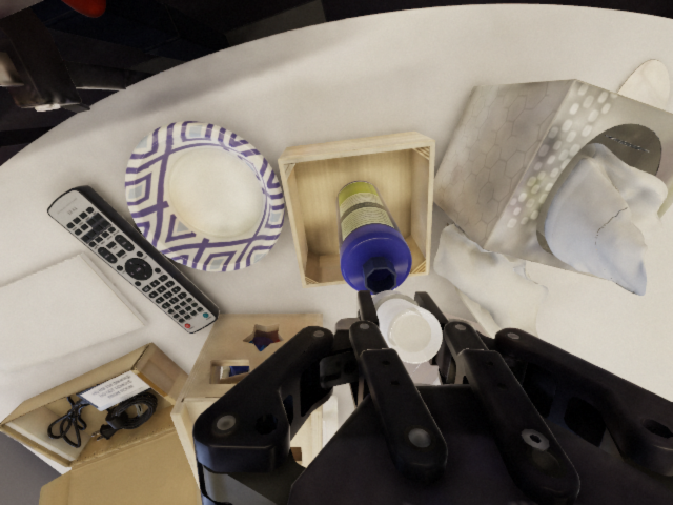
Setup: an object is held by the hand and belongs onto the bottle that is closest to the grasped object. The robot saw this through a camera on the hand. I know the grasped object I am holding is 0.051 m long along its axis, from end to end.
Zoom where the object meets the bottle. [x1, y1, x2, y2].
[260, 240, 520, 500]
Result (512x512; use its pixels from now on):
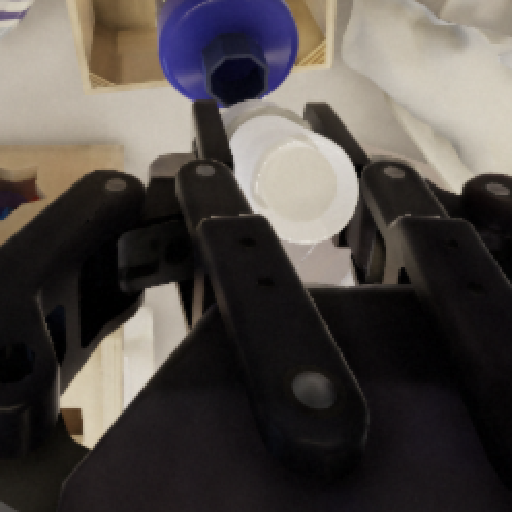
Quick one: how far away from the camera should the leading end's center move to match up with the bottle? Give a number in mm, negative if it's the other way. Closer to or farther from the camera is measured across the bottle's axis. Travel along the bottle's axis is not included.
-2.1
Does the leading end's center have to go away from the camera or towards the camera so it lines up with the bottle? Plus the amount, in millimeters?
towards, 2.1 mm
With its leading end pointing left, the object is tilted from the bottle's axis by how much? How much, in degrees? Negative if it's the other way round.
+8
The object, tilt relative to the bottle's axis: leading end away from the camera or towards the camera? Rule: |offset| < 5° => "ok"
away
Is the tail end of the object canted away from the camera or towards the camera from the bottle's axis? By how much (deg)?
towards, 30°
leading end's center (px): (256, 148)
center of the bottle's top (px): (238, 81)
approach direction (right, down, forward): [-0.03, -0.47, 0.88]
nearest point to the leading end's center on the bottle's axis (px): (255, 142)
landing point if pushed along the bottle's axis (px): (238, 86)
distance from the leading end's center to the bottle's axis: 2.1 mm
